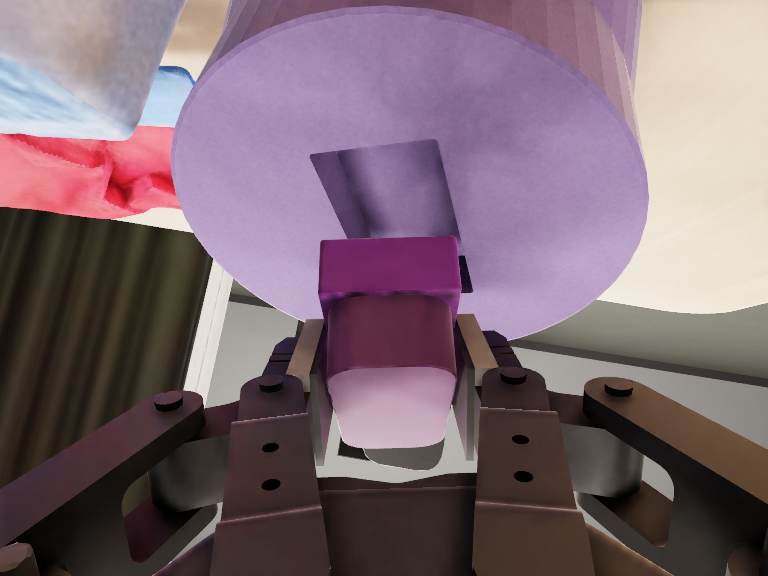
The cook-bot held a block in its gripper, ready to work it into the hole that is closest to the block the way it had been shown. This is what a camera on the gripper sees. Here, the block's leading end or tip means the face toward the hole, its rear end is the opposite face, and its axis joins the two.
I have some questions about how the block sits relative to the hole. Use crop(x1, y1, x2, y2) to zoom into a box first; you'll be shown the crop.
crop(230, 0, 680, 450)
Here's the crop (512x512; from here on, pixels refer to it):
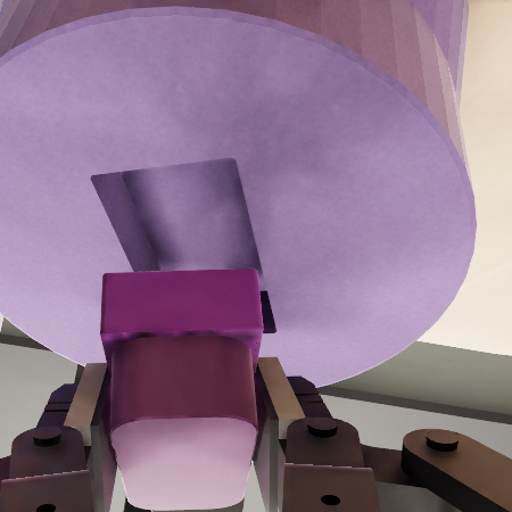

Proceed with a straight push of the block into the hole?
Not yet. Swing the block's rear end 10° left and 5° closer to the camera, pivoting on its leading end. Roll it 14° counterclockwise, as seen from its rear end. Shift the block 3.8 mm farther from the camera. Then slide it straight in.

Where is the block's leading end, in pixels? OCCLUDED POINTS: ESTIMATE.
[181, 344]

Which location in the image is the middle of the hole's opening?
[193, 262]

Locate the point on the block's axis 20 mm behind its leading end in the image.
[183, 421]

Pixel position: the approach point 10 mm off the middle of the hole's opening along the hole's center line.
[188, 290]

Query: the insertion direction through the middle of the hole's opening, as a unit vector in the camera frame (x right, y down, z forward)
[0.14, -0.80, 0.59]

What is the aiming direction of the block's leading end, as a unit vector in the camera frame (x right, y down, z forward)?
[-0.02, -0.86, 0.51]

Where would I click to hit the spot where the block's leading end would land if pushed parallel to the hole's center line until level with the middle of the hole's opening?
[196, 253]

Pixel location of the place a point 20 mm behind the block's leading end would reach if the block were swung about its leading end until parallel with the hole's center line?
[169, 416]
